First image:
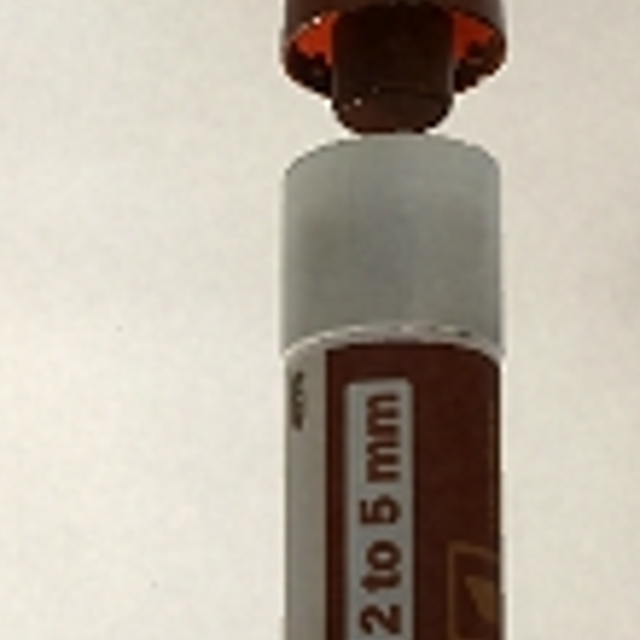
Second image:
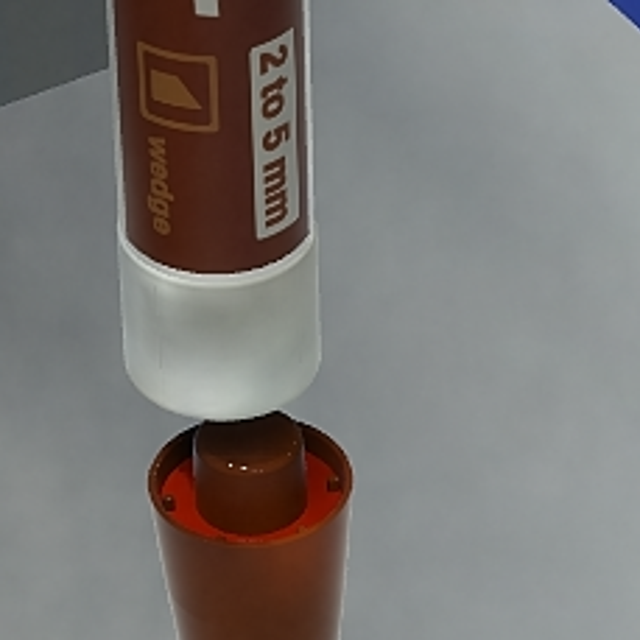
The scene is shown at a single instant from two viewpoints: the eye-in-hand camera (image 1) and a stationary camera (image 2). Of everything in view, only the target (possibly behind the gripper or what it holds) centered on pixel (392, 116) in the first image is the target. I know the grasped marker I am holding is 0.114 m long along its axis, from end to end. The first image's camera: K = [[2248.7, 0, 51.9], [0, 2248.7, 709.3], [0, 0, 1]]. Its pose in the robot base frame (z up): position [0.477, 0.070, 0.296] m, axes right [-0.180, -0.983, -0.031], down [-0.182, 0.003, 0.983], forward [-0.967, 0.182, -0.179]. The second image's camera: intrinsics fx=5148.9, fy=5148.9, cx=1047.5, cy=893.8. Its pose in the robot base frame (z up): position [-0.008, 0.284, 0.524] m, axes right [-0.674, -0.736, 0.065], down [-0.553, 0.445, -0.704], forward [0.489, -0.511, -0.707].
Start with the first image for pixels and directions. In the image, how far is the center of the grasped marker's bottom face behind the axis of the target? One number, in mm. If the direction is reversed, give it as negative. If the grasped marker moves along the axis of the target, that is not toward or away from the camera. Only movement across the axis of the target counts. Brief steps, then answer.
The first image: leading end at (390, 176), target at (392, 116)
The second image: leading end at (222, 359), target at (247, 434)
Let g be the gap along the axis, d the offset away from the first image's camera, and s the offset to the right in the first image
s ≈ -0.1 mm
In the first image it looks 4.7 mm out along the axis: 0.91 g + 0.42 d = 4.7
In the second image it looks 7.0 mm out along the axis: 0.77 g - 0.55 d + 0.34 s = 7.0
Solving: g = 6.7 mm, d = -3.4 mm
=> -3.4
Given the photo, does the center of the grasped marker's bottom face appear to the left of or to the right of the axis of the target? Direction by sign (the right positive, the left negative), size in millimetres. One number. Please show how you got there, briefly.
Leading end at (390, 176), target at (392, 116)
Gap along the axis ≈ 6.8 mm
Pushed straight on, it lands at (391, 99)
Its miss has a component of 1.3 px to the left
Scale that way ≈ 12.19 px/mm
Offset = 1.3 / 12.19 = 0.1 mm
=> -0.1
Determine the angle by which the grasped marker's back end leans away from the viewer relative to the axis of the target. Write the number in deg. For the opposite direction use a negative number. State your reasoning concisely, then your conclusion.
Leading end at (390, 176)
30 mm back along its center line: (392, 533)
If it were straight, that would be at (389, 531)
The difference has a component of 1.6 px away from the viewer
At about 3.25 px/mm, that's 1.6 / 3.25 = 0.5 mm
Its back end leans asin(0.5 / 30) = 1° that way, so its leading end points toward the viewer
=> 1
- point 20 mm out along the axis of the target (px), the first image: (391, 344)
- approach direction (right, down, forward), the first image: [0.03, -0.98, 0.18]
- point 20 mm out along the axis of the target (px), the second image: (237, 263)
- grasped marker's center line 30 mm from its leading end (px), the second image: (211, 95)
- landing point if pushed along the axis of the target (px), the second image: (226, 416)
